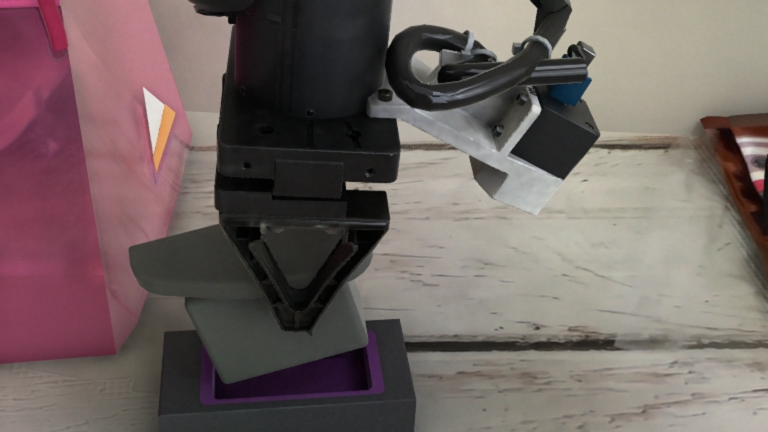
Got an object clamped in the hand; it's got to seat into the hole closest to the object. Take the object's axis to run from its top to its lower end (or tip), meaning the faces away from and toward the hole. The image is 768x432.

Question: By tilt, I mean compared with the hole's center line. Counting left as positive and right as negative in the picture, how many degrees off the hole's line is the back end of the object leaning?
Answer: 16°
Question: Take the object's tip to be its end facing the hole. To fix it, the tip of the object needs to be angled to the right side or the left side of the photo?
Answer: It needs to be angled to the left side.
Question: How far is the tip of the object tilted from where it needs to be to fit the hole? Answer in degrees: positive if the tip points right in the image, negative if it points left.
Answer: +16°
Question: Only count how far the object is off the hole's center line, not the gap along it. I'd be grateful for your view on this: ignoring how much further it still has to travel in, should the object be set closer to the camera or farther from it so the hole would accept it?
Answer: closer
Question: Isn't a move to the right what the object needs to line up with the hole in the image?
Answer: No
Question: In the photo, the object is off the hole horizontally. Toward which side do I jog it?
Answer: The left side
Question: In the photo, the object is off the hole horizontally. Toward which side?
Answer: The right side
